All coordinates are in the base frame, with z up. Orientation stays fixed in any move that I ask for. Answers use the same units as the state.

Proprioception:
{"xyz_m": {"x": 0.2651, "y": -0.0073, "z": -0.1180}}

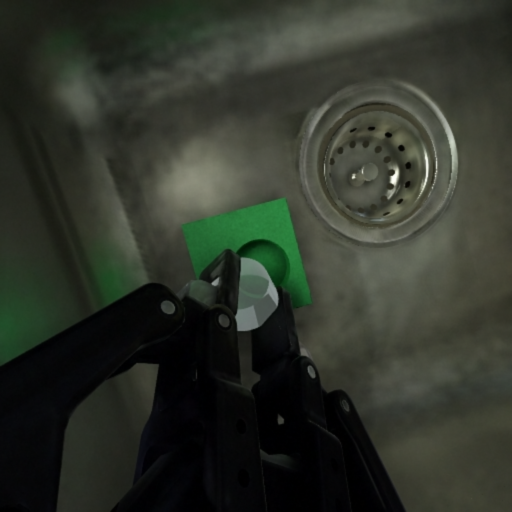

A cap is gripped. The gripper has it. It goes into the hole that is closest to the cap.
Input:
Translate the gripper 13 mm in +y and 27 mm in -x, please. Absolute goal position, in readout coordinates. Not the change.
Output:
{"x": 0.2381, "y": 0.0057, "z": -0.1180}
